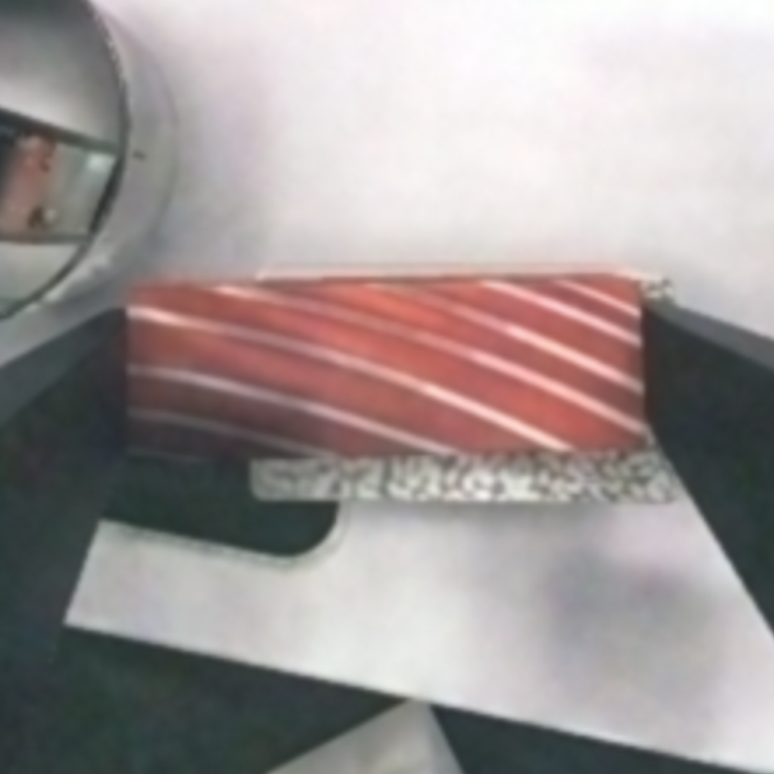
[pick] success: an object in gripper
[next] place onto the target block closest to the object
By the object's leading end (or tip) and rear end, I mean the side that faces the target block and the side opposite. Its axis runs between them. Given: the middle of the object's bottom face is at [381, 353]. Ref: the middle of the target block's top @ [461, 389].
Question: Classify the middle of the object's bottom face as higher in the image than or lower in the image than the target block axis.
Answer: Higher

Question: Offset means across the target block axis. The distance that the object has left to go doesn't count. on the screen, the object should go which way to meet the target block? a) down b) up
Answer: a

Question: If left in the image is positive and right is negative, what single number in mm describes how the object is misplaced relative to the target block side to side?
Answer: +13.5 mm

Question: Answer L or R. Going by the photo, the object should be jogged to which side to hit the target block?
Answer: R
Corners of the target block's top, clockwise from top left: [247, 274], [678, 274], [683, 507], [246, 503]

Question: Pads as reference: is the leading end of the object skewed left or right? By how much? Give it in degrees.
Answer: 0.3° left
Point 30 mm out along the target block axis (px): [500, 452]
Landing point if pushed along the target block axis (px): [380, 347]
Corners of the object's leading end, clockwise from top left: [142, 279], [611, 271], [616, 426], [142, 439]

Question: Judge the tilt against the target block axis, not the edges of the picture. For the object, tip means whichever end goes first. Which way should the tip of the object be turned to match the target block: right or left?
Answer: Right

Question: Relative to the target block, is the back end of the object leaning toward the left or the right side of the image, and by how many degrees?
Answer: Toward the right side, 4.5 degrees
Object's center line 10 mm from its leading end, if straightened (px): [384, 367]
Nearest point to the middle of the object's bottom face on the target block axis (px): [467, 397]
